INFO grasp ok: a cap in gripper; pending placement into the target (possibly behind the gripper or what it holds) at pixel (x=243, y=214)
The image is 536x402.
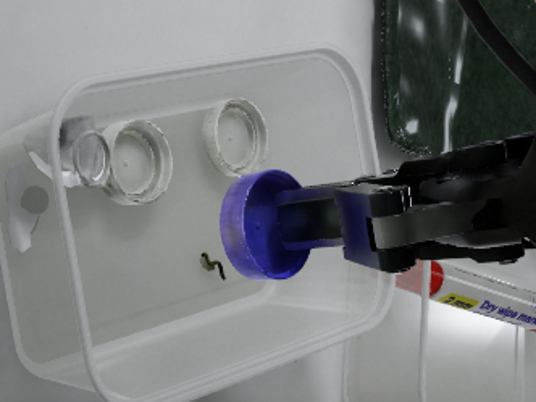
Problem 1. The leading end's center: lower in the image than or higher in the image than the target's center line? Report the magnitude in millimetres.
5 mm lower
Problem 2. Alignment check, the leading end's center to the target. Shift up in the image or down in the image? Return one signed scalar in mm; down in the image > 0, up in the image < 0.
-5
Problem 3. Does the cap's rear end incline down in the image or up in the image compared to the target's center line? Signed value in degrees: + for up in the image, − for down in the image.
0
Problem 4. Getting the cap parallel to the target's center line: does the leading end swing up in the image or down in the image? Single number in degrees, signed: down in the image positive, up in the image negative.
0
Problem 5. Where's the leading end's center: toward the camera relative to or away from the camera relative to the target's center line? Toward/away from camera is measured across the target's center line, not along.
Away
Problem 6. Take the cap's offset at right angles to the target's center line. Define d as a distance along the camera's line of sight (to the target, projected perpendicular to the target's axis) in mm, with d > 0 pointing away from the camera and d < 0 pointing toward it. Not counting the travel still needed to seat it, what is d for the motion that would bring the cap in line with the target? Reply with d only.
-2
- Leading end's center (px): (255, 226)
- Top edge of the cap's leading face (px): (250, 173)
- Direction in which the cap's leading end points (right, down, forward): [-0.80, 0.12, 0.59]
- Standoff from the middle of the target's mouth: 3 mm
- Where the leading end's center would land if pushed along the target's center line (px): (248, 227)
